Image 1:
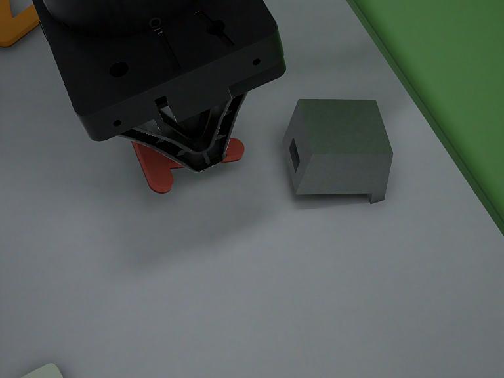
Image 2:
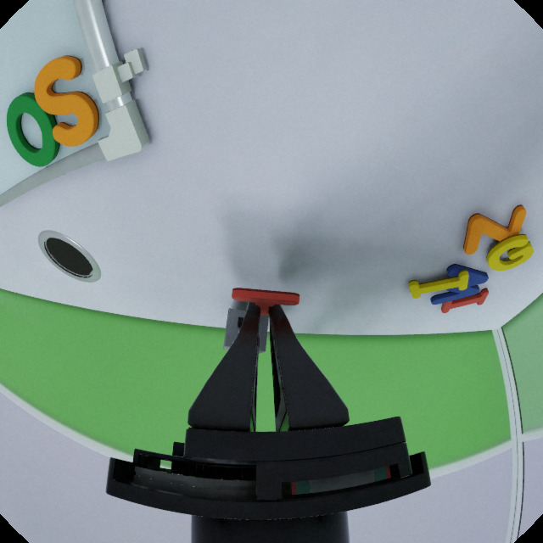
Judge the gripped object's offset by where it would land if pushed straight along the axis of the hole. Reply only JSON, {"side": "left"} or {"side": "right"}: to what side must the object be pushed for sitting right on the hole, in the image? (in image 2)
{"side": "left"}
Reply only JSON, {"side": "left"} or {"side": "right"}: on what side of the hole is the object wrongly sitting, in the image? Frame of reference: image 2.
{"side": "right"}
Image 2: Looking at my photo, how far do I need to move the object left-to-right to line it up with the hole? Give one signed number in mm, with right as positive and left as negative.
-8.0 mm
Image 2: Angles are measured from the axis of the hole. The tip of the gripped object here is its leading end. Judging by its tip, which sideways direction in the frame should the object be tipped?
Left
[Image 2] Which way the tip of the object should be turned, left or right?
It should be turned to the left.
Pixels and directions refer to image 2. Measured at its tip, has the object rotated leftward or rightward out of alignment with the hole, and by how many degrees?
Rightward, 11°
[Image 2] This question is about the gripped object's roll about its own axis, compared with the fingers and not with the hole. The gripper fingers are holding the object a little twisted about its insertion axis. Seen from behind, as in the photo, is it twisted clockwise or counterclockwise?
Clockwise
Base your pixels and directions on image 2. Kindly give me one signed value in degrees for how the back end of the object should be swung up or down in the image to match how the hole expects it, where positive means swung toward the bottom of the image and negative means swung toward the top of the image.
-2°
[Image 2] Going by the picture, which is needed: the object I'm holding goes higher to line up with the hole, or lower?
lower
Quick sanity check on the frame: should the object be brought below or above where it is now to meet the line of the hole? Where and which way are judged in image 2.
Below
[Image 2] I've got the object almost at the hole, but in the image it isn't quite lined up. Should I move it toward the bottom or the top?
bottom
